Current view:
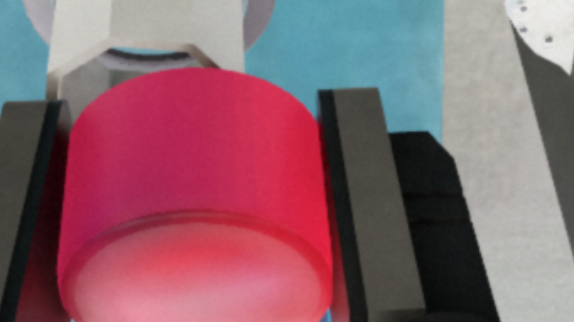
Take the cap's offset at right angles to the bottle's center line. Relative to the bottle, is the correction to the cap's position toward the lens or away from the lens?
Toward the lens

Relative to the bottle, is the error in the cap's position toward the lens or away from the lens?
Away from the lens

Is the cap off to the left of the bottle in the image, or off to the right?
It's off to the right.

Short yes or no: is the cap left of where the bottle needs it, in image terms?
No

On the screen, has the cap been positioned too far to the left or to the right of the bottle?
It has been positioned too far to the right.
